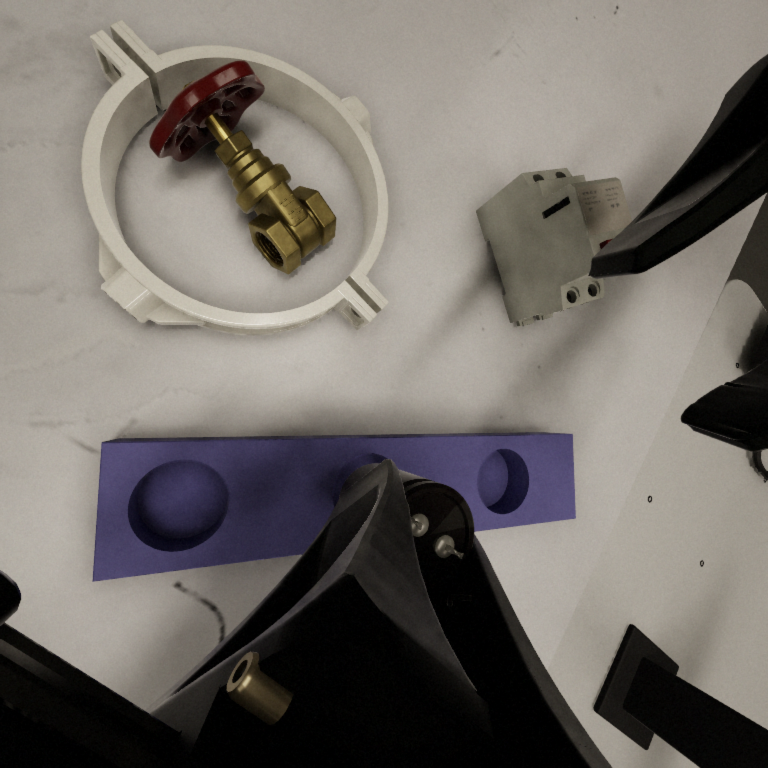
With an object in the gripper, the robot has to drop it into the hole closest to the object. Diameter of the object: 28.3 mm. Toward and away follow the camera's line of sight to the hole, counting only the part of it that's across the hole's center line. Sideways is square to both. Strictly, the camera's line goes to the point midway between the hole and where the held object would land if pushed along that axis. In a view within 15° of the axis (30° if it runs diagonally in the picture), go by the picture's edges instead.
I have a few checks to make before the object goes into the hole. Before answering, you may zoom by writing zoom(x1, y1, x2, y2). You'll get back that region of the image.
zoom(240, 410, 480, 650)
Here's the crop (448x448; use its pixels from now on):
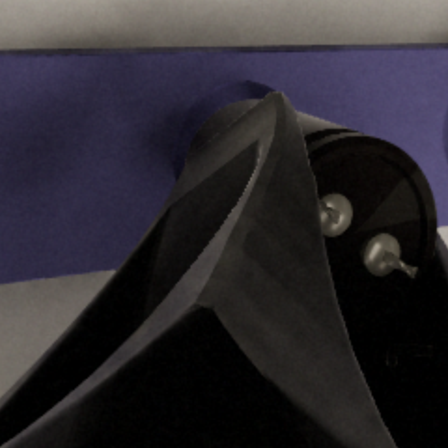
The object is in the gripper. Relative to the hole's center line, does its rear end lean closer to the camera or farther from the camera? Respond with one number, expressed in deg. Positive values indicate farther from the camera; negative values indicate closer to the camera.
-1
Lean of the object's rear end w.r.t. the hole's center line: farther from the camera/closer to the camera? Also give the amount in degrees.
closer, 1°
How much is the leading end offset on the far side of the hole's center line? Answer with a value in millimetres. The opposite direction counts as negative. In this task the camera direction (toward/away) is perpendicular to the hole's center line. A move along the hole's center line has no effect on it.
-3.2
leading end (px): x=248, y=167
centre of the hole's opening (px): x=240, y=151
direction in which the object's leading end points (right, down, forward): [-0.36, 0.08, 0.93]
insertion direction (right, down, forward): [-0.38, 0.08, 0.92]
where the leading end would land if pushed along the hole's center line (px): x=224, y=153
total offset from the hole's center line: 3.9 mm
